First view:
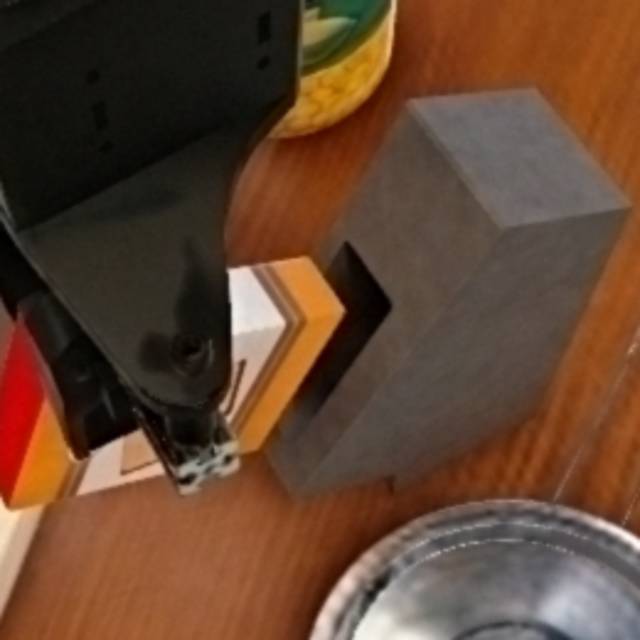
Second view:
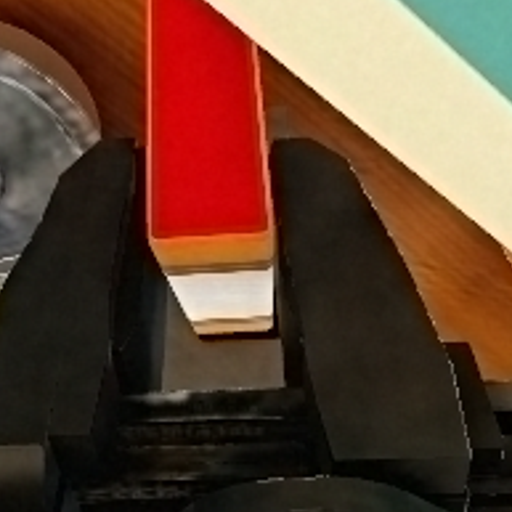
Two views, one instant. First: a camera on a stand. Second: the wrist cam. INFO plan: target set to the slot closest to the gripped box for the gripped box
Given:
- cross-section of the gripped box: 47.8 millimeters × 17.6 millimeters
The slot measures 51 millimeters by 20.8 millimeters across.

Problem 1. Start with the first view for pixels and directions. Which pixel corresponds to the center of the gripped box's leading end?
(284, 358)

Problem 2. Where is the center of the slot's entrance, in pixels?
(317, 350)

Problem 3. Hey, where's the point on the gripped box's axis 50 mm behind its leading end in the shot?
(104, 397)

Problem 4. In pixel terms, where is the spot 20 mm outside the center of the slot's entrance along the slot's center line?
(252, 364)

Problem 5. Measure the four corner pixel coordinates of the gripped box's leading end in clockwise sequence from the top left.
(310, 253), (351, 311), (261, 450), (229, 398)

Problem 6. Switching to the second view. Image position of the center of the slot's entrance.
(236, 234)

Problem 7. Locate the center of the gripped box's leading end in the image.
(227, 228)

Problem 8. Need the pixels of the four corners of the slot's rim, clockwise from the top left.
(194, 145), (269, 140), (284, 338), (198, 341)

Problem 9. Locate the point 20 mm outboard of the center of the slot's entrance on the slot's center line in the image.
(232, 210)

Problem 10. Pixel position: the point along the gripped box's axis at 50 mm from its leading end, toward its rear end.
(213, 145)

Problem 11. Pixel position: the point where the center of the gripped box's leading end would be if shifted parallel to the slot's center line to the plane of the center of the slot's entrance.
(230, 242)

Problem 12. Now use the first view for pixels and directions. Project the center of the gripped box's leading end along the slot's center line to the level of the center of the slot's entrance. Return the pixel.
(324, 350)

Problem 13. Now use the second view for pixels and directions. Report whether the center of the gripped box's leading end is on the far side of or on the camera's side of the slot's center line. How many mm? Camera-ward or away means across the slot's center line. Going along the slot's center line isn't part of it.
camera's side, 1.7 mm

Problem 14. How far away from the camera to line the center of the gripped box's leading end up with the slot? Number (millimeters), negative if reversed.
1.7

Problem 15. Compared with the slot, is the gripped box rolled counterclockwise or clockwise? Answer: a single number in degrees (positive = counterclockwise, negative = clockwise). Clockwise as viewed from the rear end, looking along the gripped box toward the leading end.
1

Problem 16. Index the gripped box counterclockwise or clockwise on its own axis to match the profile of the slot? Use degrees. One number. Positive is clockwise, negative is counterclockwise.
1

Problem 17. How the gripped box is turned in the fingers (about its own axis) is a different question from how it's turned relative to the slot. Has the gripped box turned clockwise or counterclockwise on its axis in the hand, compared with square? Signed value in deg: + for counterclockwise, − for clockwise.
1
